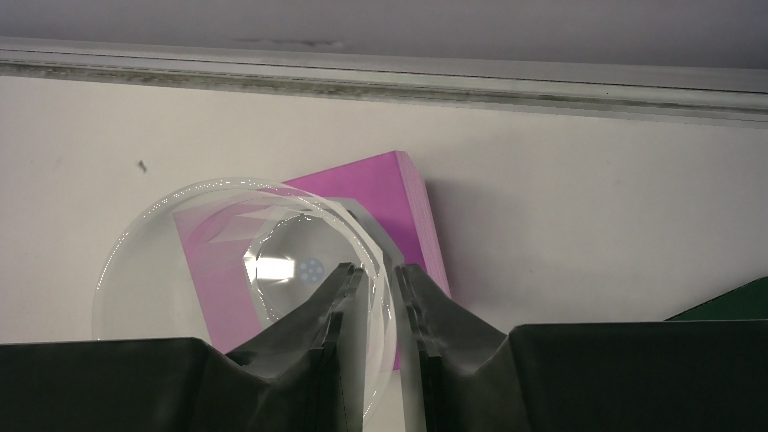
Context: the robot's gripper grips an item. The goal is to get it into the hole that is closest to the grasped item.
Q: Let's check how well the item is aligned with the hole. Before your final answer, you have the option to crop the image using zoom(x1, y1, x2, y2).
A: zoom(130, 20, 480, 370)
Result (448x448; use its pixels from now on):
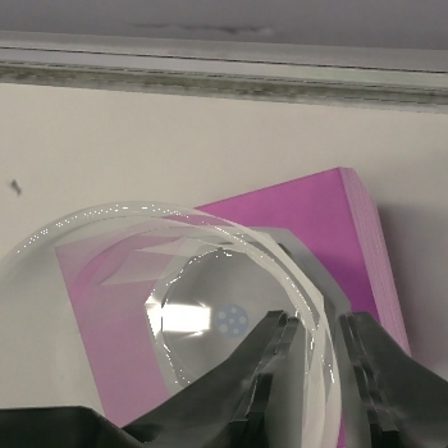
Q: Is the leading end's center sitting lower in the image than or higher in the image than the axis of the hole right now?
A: Higher
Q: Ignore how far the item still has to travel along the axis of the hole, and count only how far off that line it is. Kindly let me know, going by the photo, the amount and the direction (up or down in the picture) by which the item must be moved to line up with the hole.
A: Down, 10.6 mm
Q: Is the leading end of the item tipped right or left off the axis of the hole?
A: Left
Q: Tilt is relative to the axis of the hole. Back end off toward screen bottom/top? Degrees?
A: Toward screen top, 2°
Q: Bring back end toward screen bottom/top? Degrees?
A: Toward screen bottom, 2°
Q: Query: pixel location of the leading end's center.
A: (232, 320)
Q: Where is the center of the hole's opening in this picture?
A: (245, 329)
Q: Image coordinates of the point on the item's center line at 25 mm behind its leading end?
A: (215, 335)
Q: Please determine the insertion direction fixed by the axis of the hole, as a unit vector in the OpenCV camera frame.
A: [0.17, -0.12, 0.98]
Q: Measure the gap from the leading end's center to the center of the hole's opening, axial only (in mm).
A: 29.8 mm
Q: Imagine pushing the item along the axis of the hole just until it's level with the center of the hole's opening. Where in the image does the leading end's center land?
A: (255, 303)
